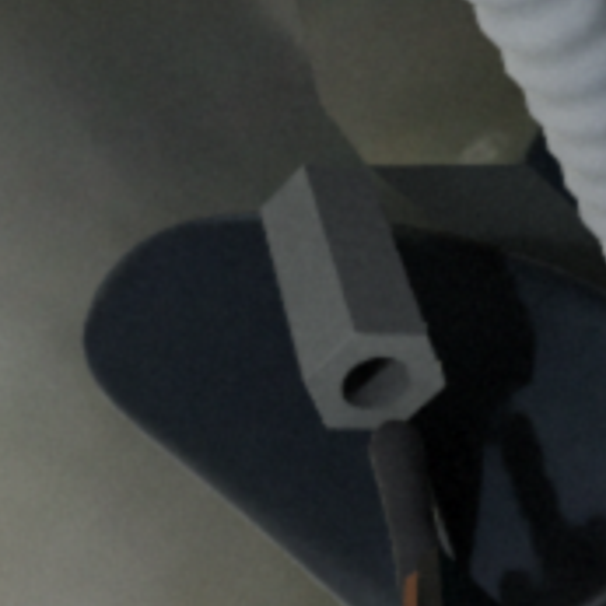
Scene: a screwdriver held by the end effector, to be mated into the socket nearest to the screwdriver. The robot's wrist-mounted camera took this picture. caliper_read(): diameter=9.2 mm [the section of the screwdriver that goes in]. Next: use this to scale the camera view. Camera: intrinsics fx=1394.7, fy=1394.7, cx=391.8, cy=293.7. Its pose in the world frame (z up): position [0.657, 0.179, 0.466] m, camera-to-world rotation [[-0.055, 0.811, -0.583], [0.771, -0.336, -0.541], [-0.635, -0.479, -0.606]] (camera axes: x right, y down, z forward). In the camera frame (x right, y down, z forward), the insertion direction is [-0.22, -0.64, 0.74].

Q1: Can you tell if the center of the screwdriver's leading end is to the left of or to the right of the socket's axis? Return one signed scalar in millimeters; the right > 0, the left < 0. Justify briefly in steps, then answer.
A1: Leading end at (392, 430), socket at (376, 383)
Gap along the axis ≈ 12.1 mm
Pushed straight in, it lands at (377, 382)
Its miss has a component of 1.3 px to the right
Scale that way ≈ 5.51 px/mm
Offset = 1.3 / 5.51 = 0.2 mm
Final answer: 0.2
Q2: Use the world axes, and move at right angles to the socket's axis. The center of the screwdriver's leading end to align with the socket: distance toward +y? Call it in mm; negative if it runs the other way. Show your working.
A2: Move to the right ≈ -0.2 mm, along [-0.31, 0.82, -0.48]
Move further from the camera ≈ 0.1 mm, along [0.17, -0.45, -0.88]
y: -0.2 × 0.82 + 0.1 × -0.45 = -0.2 mm
Final answer: -0.2
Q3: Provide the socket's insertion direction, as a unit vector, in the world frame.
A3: [-0.94, -0.35, 0.00]
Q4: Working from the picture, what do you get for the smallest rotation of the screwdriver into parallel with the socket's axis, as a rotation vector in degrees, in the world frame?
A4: [-3, 7, 0]
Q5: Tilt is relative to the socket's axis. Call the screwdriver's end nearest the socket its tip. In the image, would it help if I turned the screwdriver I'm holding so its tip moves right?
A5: No
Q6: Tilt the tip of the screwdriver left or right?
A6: Left
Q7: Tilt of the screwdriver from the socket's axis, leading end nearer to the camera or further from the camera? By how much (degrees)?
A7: 6° further
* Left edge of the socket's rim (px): (342, 394)
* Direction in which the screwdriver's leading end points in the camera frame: [-0.14, -0.58, 0.80]
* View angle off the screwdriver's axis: 42°
